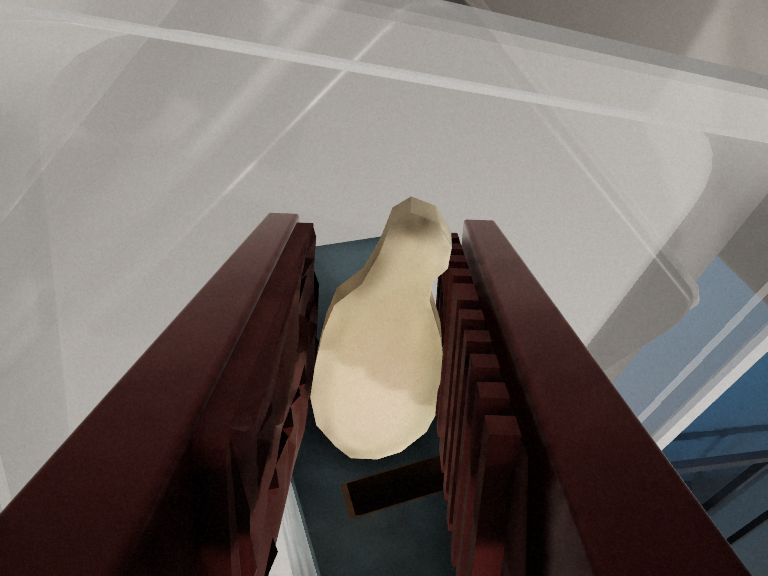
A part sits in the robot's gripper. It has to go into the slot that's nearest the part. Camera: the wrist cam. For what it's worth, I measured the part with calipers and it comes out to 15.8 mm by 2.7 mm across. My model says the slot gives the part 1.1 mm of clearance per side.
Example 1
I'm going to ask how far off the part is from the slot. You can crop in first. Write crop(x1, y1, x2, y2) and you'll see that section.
crop(160, 80, 600, 520)
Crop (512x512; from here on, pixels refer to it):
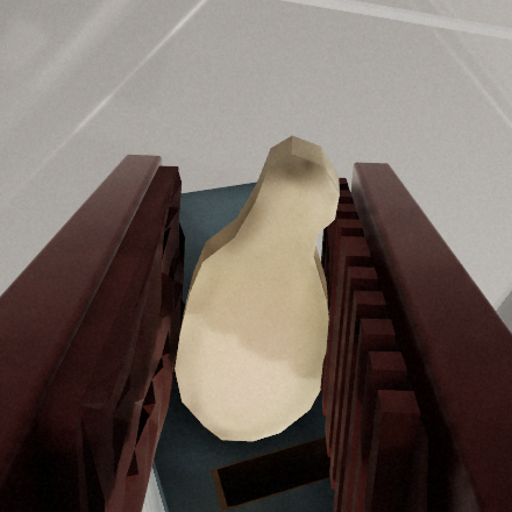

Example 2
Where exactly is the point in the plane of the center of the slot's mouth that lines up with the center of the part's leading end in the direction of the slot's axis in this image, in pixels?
[236, 459]

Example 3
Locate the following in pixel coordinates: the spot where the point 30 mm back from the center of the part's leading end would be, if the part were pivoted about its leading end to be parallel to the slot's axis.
[276, 240]

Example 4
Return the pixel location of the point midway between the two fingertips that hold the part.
[254, 255]

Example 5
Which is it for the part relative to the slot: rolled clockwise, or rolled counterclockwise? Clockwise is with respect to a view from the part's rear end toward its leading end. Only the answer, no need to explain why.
clockwise

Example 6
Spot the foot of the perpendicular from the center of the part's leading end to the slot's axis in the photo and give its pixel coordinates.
[302, 439]

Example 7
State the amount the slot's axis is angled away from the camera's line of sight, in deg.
29 degrees

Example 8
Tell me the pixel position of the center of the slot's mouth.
[293, 466]

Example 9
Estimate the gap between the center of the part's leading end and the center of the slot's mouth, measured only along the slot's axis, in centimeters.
0.63 cm

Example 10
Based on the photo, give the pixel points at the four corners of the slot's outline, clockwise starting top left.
[214, 469], [352, 429], [370, 464], [228, 508]

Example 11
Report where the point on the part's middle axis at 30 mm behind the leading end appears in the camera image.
[288, 195]

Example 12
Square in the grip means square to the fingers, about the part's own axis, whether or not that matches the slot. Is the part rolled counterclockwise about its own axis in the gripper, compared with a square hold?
yes

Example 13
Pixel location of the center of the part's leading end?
[241, 432]

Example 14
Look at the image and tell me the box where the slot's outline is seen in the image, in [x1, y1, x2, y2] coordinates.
[214, 429, 370, 508]

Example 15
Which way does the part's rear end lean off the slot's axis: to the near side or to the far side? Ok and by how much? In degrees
far side, 13 degrees
